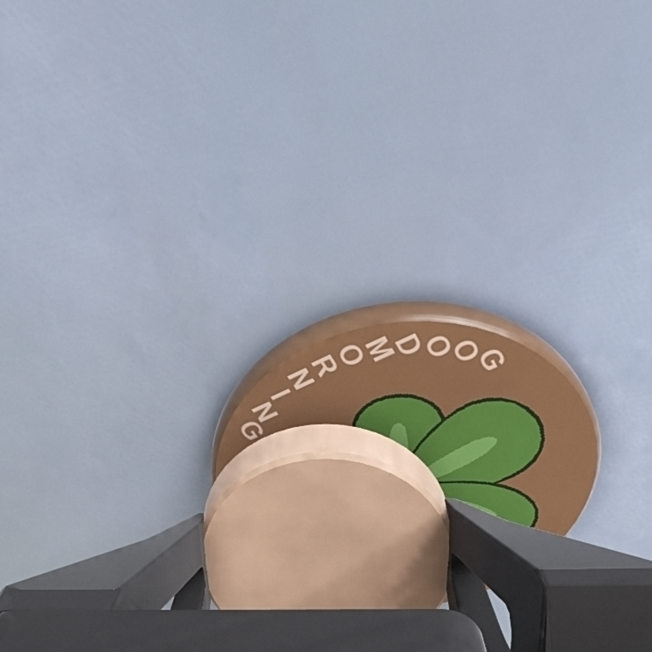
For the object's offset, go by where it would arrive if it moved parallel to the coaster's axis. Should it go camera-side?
No.
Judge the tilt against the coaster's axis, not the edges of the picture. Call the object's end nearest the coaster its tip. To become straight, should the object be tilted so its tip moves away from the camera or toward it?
It should be tilted so its tip moves toward the camera.
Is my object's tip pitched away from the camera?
Yes.
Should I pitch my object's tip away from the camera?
No.
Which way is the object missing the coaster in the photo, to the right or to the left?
It's missing it to the left.
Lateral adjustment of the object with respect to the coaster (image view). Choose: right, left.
Right
